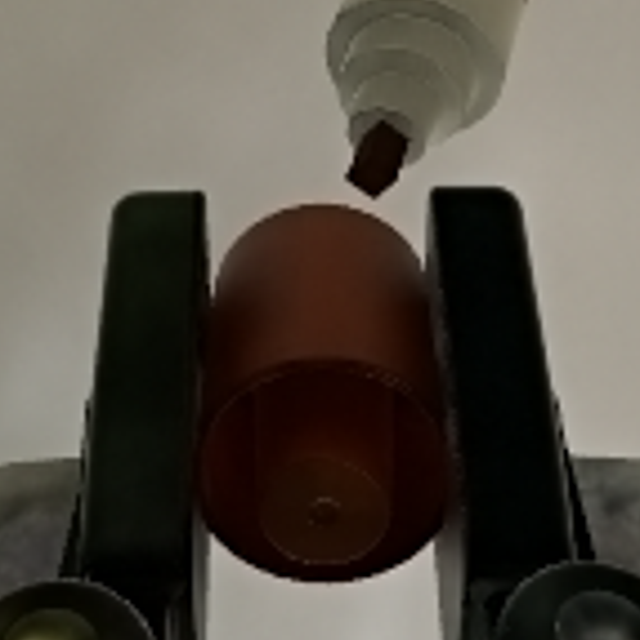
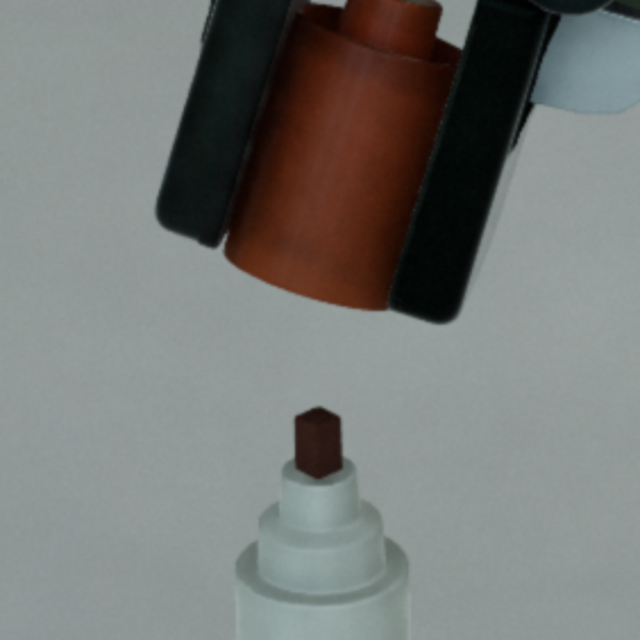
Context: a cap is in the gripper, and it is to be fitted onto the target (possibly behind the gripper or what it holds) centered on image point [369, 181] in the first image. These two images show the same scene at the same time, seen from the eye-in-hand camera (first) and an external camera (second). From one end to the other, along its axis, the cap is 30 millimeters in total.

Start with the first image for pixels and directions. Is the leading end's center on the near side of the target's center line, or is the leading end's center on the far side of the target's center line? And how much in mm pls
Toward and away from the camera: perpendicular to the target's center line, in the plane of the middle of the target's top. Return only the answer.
far side, 0.1 mm
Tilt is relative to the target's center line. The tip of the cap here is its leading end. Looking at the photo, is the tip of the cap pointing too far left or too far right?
It's pointing too far left.
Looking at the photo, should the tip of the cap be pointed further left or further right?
It should be pointed further right.
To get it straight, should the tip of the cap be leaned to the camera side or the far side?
Lean it 20.6° to the camera side.
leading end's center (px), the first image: (321, 297)
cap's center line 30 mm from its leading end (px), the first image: (324, 511)
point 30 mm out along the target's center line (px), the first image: (276, 430)
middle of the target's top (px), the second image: (317, 415)
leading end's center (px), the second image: (309, 279)
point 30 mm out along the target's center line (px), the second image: (309, 144)
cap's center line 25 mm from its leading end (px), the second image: (383, 42)
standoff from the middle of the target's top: 15.1 mm
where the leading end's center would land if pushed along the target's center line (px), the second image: (313, 415)
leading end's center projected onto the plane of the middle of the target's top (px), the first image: (365, 180)
